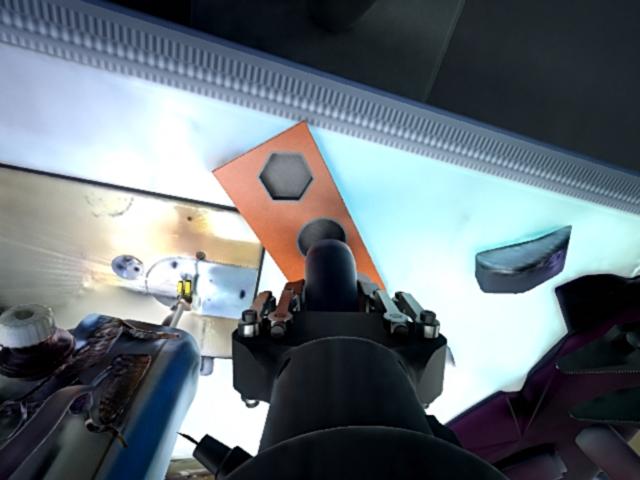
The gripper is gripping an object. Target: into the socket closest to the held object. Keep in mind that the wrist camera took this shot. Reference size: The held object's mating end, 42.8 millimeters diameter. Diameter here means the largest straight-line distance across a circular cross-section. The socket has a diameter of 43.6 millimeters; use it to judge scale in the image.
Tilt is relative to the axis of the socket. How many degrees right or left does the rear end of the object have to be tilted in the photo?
9° right.

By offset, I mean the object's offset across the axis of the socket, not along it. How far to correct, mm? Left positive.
2.7 mm

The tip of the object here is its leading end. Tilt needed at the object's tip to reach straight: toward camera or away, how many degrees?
Away, 9°

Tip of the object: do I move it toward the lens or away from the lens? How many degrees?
Away from the lens, 9°

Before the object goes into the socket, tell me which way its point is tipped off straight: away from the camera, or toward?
Toward

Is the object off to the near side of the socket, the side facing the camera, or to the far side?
far
